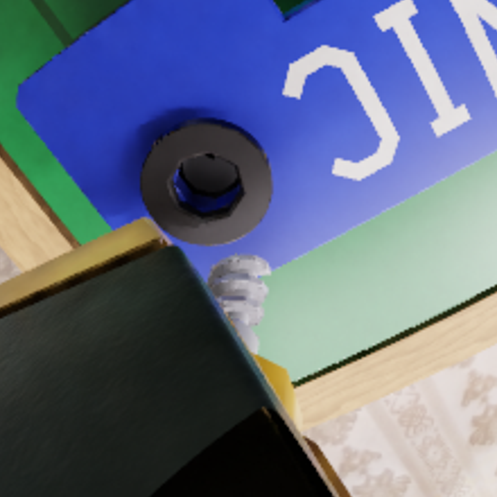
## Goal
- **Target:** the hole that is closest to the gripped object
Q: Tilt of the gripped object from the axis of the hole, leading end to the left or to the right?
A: right

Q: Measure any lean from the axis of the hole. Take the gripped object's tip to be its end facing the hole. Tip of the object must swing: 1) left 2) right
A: 1

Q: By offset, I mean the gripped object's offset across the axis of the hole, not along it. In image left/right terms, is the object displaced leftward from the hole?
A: No

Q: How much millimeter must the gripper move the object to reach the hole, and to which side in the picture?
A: 7.7 mm to the left

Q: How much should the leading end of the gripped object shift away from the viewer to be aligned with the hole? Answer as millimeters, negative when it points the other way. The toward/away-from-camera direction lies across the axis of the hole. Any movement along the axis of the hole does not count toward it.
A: -9.8

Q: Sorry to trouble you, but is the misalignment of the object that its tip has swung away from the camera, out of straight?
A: No
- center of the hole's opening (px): x=205, y=187
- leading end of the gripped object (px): x=241, y=266
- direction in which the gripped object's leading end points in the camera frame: [0.21, -0.61, 0.77]
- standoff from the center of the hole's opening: 9.7 mm
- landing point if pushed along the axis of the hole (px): x=242, y=240
